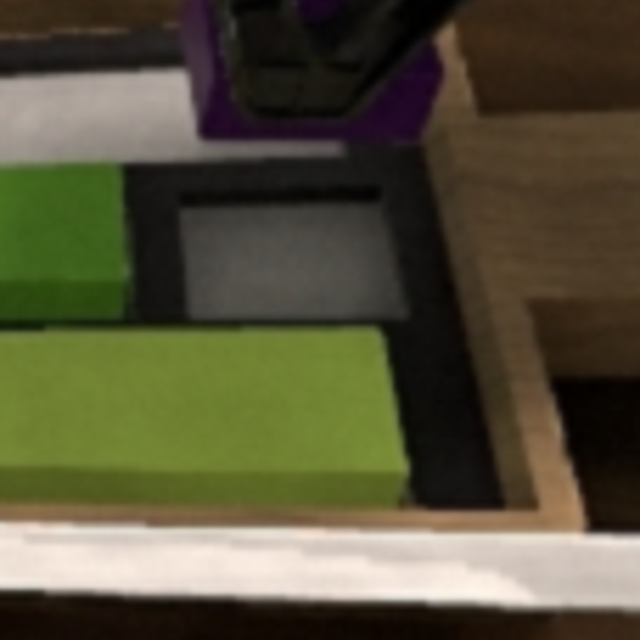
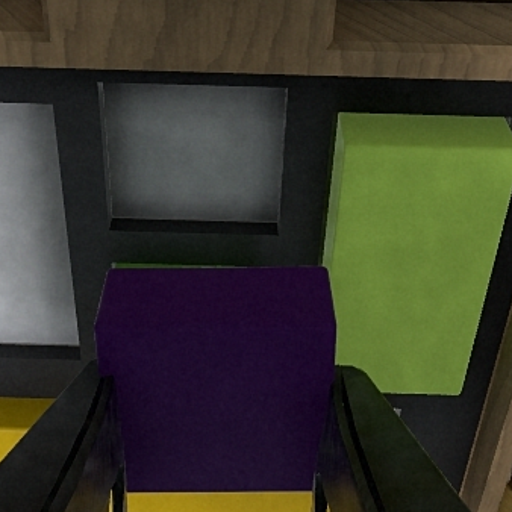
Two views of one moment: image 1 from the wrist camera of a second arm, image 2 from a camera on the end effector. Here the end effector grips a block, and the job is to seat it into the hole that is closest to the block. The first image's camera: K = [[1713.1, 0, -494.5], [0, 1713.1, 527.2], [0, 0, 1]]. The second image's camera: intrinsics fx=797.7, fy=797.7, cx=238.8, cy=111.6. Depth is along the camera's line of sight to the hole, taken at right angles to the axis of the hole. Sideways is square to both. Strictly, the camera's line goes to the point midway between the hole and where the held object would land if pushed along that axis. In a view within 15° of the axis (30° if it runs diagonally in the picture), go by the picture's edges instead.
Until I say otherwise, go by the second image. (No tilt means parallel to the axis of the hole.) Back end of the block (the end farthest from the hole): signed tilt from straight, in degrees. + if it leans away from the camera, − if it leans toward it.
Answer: -4.9°

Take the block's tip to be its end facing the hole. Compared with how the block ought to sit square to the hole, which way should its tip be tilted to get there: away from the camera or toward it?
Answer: Toward it

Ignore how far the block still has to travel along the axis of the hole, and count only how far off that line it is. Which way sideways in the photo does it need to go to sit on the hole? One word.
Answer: left

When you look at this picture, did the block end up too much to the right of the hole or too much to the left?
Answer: right

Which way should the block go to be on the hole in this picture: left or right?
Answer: left

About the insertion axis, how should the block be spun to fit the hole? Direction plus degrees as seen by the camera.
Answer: CW 2.2°

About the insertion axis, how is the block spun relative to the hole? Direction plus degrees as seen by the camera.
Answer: CCW 2.2°

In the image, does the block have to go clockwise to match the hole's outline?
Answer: Yes.

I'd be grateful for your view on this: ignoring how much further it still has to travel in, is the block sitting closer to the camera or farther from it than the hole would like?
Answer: farther

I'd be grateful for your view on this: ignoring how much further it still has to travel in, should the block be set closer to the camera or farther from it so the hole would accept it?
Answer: closer
